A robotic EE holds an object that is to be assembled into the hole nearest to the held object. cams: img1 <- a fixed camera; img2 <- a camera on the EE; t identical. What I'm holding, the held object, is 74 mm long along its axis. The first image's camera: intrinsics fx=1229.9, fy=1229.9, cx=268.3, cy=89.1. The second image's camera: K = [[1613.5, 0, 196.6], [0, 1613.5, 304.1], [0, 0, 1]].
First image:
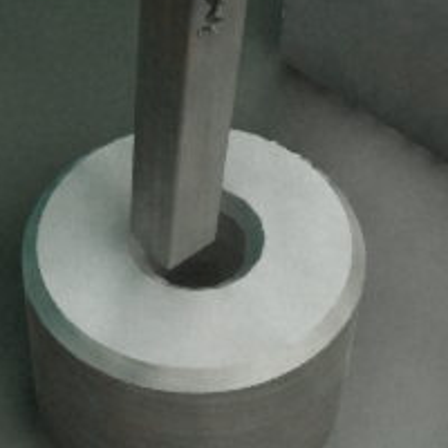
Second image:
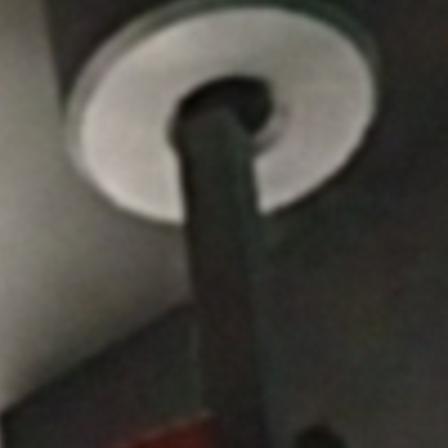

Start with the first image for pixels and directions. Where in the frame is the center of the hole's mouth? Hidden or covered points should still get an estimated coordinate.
(195, 235)

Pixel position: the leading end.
(172, 235)

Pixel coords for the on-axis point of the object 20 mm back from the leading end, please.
(181, 131)

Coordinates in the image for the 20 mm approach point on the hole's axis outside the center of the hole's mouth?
(200, 123)

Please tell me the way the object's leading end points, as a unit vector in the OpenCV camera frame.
[-0.11, 0.66, 0.74]

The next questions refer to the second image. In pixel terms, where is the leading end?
(212, 129)

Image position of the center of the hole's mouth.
(228, 122)

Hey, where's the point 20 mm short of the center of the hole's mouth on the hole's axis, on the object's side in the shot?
(258, 232)

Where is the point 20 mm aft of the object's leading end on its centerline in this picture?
(225, 247)

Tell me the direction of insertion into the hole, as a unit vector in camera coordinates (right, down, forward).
[-0.19, -0.77, 0.61]

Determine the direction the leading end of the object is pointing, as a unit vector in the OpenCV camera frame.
[-0.08, -0.80, 0.60]

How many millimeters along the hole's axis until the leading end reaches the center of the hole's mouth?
4.4 mm

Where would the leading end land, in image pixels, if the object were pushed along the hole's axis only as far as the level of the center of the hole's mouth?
(205, 106)

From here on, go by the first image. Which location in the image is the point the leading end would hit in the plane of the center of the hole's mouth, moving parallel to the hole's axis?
(172, 258)

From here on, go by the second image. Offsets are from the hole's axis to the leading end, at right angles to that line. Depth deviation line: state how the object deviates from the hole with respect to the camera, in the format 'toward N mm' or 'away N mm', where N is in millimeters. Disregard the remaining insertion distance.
toward 4.2 mm

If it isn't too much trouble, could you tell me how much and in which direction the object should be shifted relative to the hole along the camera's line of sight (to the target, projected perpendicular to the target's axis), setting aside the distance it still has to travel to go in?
4.2 mm away from the camera

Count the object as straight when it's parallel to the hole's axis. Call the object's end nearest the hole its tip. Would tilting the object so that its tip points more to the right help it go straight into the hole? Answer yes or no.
no

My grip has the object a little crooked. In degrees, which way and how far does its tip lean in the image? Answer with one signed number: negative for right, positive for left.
-6°

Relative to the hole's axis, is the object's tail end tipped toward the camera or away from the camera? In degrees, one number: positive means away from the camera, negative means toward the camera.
0
